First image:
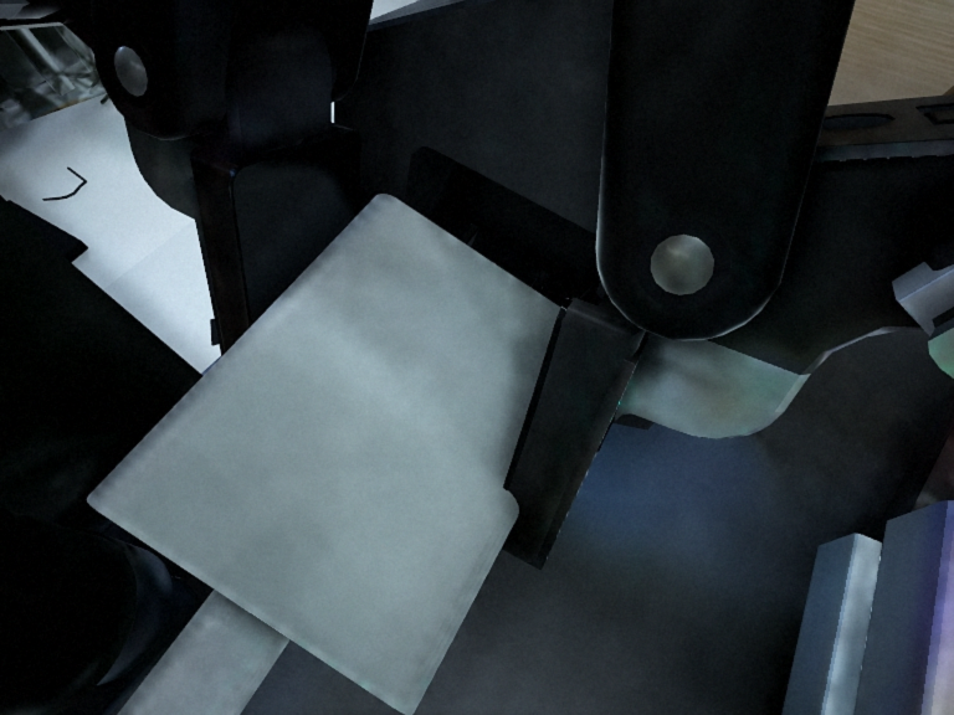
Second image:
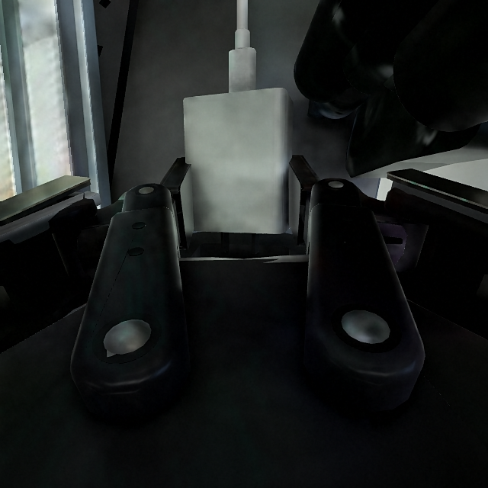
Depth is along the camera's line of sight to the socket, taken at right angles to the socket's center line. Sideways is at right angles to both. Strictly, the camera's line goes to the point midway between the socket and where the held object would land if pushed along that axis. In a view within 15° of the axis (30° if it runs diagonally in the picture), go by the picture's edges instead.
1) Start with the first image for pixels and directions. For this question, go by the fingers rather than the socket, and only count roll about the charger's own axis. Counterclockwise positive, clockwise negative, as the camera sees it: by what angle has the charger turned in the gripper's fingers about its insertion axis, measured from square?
-18°
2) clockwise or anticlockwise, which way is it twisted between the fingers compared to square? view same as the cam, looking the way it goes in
clockwise
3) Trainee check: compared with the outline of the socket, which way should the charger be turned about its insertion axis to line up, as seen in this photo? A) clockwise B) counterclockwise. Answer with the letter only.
B
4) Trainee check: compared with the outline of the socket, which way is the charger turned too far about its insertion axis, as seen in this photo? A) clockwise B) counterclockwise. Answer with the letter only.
A
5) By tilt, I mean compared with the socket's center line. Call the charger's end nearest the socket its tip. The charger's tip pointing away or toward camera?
toward
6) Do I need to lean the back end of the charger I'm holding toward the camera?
Yes.
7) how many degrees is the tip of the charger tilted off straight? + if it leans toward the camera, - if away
+11°
